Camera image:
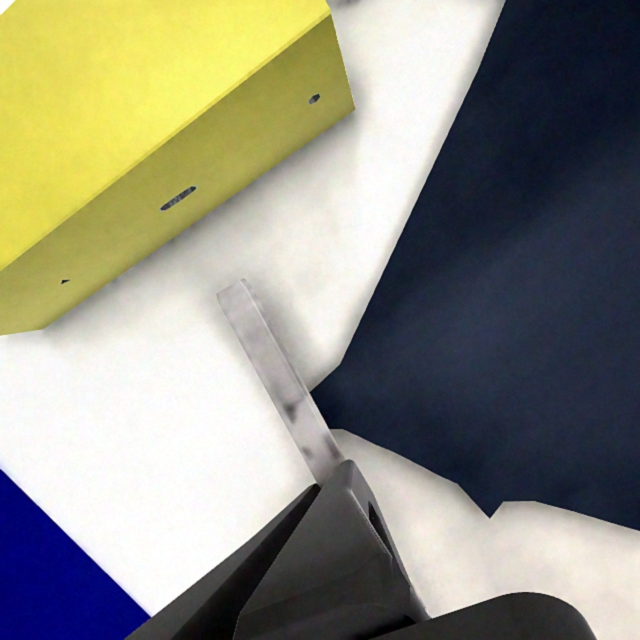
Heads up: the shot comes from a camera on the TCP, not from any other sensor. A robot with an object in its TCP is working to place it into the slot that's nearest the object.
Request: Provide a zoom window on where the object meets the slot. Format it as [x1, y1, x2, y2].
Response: [40, 130, 340, 430]
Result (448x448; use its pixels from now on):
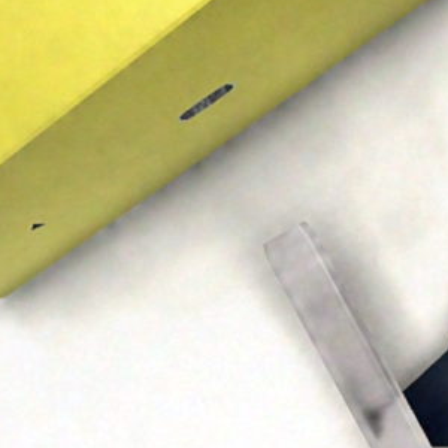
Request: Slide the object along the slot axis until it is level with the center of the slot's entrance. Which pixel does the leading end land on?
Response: (204,95)
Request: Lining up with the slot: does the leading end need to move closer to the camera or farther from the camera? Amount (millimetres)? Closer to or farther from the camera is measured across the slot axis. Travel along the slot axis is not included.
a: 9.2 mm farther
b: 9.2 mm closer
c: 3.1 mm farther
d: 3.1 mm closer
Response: c
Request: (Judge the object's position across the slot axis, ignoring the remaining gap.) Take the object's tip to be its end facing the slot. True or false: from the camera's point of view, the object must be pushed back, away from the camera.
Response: True
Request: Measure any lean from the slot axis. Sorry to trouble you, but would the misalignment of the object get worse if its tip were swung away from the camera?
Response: No
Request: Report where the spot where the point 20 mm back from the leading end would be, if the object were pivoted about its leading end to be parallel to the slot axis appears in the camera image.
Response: (334,320)
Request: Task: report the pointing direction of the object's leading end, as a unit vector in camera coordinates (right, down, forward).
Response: [-0.47, -0.88, -0.04]
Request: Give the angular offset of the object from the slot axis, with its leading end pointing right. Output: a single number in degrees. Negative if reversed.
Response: 1
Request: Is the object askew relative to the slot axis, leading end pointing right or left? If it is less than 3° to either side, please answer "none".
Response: none
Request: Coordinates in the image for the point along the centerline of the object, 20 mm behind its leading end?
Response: (331,321)
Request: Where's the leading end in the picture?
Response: (283,233)
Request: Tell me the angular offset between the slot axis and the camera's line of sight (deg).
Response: 66
